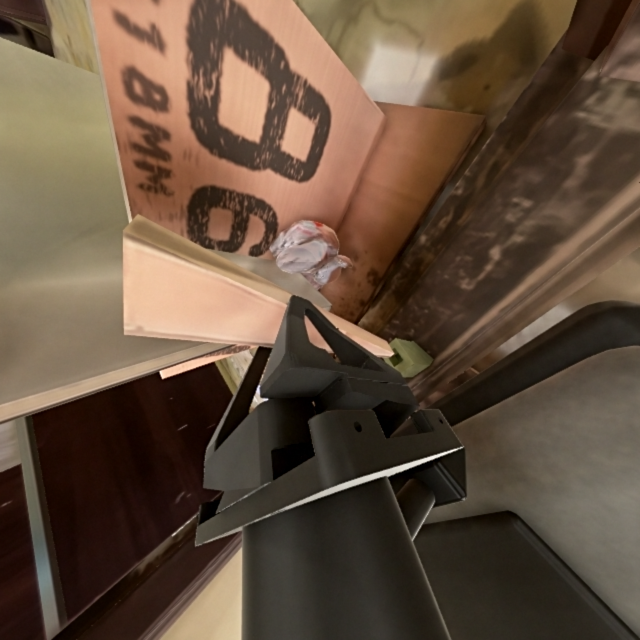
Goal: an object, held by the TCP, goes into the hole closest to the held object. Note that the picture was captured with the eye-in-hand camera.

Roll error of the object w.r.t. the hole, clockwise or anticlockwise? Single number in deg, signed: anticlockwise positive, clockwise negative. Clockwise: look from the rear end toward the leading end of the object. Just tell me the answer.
-0.3
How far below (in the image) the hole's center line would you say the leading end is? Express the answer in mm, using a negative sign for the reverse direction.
-7.8
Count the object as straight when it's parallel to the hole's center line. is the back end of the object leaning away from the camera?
yes
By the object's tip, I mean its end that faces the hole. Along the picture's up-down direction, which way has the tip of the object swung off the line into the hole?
Downward
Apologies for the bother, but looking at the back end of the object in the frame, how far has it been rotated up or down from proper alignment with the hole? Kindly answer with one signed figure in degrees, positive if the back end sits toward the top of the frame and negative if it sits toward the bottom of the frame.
+3.7°
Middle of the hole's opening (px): (394, 357)
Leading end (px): (387, 349)
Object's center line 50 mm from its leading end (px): (358, 341)
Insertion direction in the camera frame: [0.75, 0.18, 0.63]
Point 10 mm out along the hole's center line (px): (389, 356)
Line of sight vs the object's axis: 33.9°
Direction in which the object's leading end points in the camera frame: [0.78, 0.24, 0.58]
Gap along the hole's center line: 17.2 mm
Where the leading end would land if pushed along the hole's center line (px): (395, 350)
